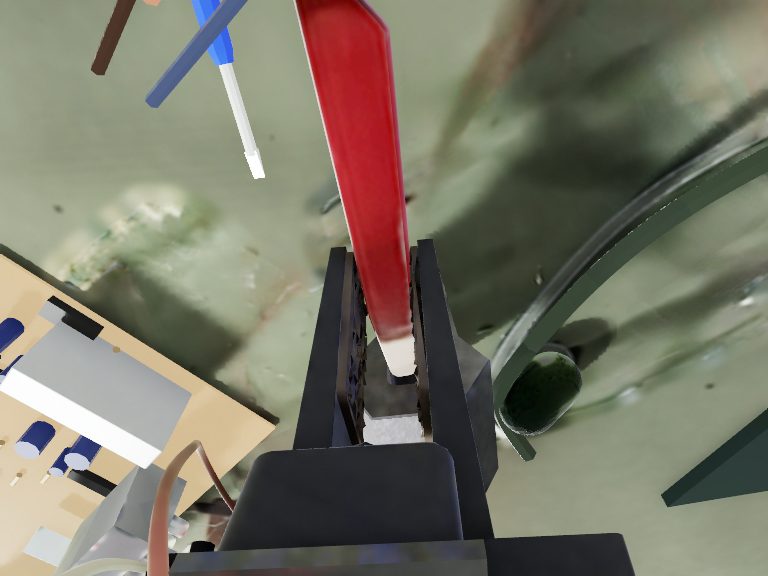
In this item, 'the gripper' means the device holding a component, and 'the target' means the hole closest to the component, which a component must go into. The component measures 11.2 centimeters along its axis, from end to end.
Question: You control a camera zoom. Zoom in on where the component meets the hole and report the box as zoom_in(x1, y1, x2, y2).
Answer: zoom_in(280, 200, 530, 450)
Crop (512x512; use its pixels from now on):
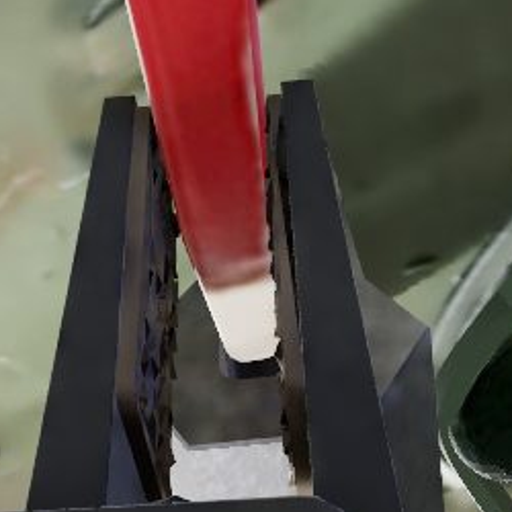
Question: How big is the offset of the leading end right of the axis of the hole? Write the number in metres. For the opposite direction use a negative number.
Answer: -0.0023
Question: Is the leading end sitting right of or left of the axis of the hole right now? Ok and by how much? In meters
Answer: Left, 0.0023 m
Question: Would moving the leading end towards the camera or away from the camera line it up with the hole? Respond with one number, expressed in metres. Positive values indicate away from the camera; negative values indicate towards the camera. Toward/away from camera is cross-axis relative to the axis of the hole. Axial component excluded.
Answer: 0.0003
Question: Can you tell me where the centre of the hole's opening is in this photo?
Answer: (271, 343)
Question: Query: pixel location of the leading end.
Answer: (255, 339)
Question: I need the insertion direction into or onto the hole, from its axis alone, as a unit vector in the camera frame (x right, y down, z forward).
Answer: [0.16, 0.86, 0.49]
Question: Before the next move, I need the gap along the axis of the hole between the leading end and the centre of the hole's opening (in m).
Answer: 0.0014 m
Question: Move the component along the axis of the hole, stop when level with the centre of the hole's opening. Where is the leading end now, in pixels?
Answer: (256, 346)
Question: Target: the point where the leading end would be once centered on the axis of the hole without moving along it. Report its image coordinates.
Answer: (270, 335)
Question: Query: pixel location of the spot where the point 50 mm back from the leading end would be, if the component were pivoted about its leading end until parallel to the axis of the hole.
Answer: (199, 28)
